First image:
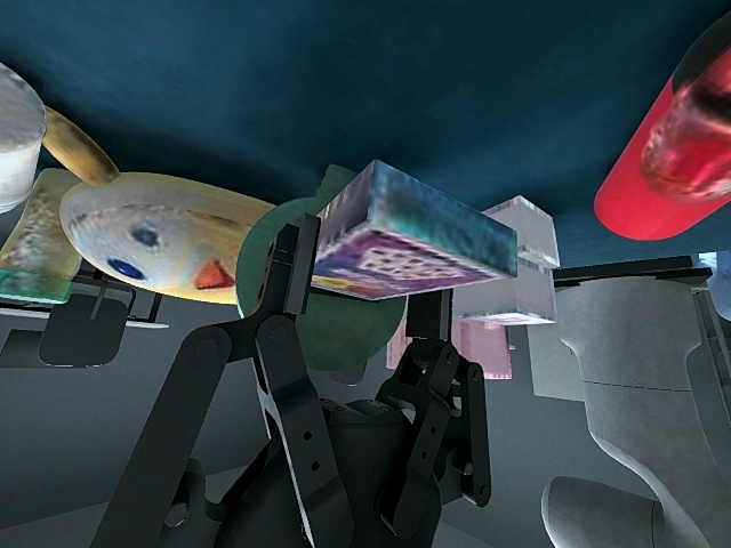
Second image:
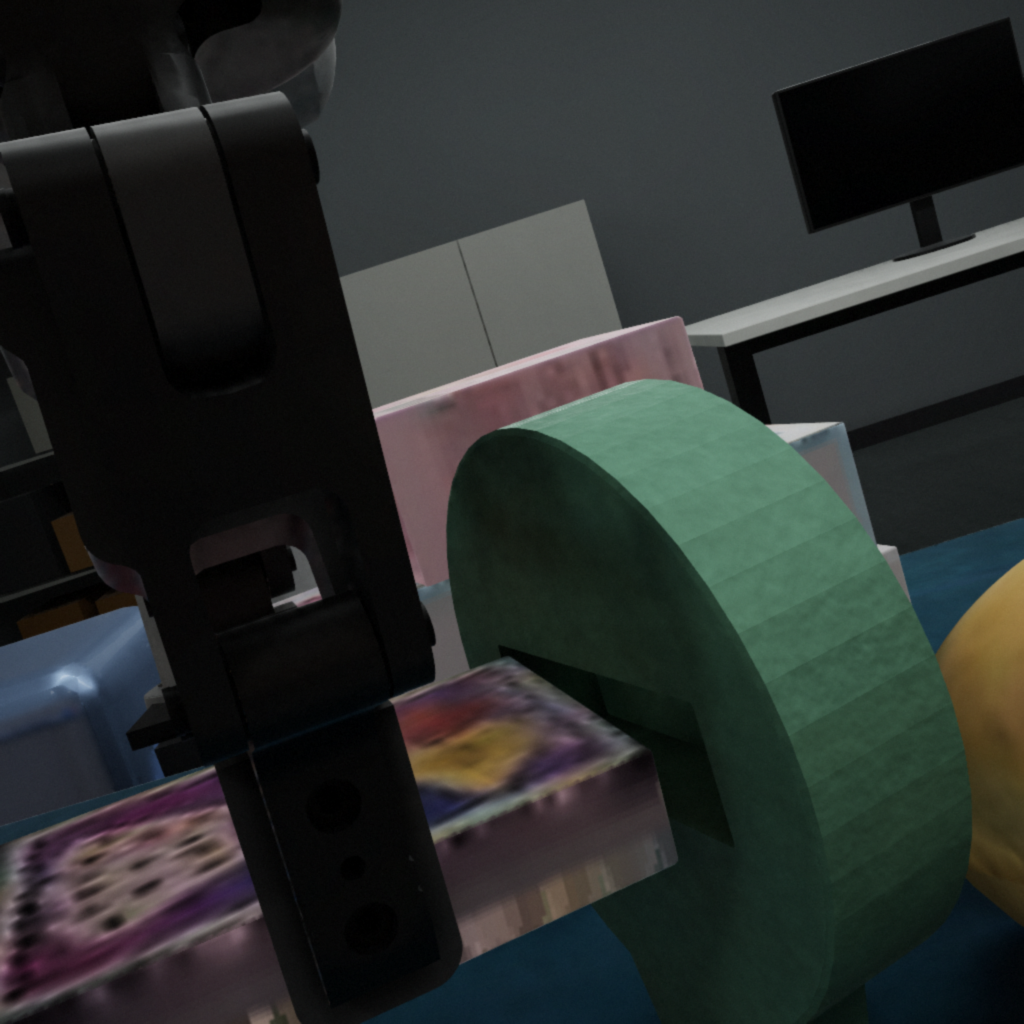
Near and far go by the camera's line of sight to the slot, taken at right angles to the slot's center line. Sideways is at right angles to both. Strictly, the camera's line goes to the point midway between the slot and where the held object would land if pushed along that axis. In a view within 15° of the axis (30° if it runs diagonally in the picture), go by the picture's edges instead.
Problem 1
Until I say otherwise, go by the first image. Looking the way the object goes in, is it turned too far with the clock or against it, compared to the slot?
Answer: With it
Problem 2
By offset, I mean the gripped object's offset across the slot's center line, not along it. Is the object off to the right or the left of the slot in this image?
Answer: The left
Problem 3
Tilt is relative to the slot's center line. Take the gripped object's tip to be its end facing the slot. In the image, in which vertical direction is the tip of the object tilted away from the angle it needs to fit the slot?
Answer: Up
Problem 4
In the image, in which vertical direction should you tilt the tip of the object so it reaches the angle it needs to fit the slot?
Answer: Down
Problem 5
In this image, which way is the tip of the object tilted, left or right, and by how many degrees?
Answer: Left, 6 degrees
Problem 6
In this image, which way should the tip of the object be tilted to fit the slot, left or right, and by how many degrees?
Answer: Right, 6 degrees
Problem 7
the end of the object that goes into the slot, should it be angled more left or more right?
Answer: right
